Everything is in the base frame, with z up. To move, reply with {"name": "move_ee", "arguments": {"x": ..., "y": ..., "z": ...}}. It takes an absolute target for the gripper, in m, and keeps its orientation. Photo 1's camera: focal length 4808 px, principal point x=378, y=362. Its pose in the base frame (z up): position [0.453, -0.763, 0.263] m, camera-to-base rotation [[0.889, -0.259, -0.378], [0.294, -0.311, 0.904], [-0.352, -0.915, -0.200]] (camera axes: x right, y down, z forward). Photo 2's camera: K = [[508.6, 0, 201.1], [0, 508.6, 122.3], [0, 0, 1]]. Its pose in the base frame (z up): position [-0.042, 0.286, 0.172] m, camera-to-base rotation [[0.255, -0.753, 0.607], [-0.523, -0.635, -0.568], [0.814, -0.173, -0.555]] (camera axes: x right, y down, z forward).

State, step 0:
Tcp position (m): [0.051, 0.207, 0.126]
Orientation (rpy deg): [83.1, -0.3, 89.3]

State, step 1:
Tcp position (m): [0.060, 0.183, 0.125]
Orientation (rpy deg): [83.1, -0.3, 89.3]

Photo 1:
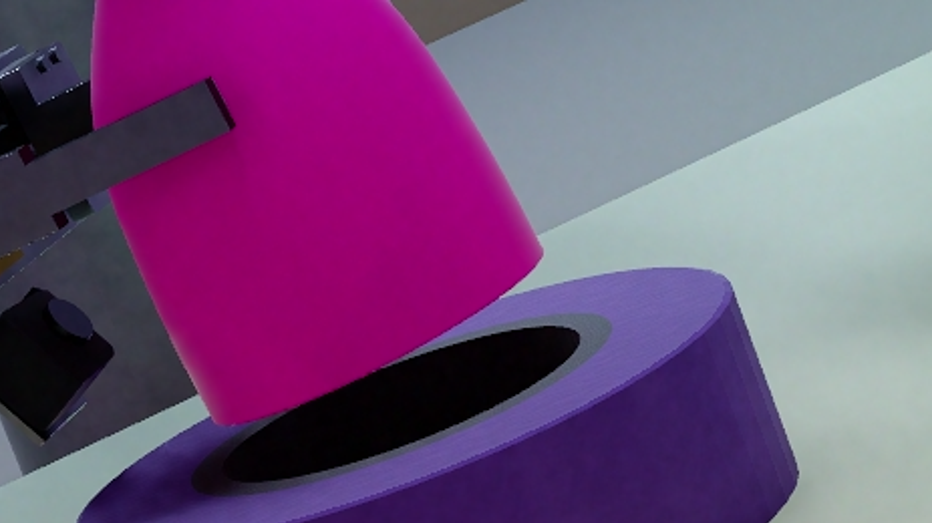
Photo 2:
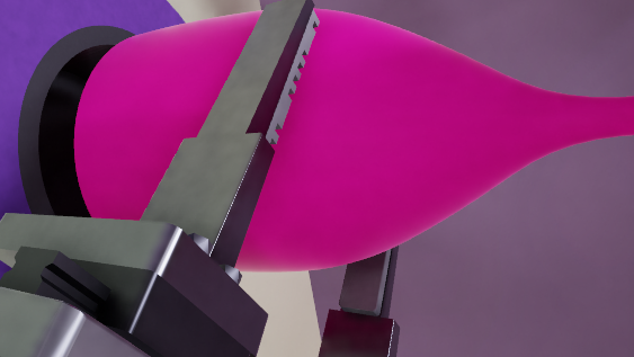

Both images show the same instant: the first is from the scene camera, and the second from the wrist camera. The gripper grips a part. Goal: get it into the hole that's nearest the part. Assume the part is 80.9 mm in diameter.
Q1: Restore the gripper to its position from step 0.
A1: {"name": "move_ee", "arguments": {"x": 0.051, "y": 0.207, "z": 0.126}}
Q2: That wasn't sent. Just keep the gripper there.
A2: {"name": "move_ee", "arguments": {"x": 0.060, "y": 0.183, "z": 0.125}}
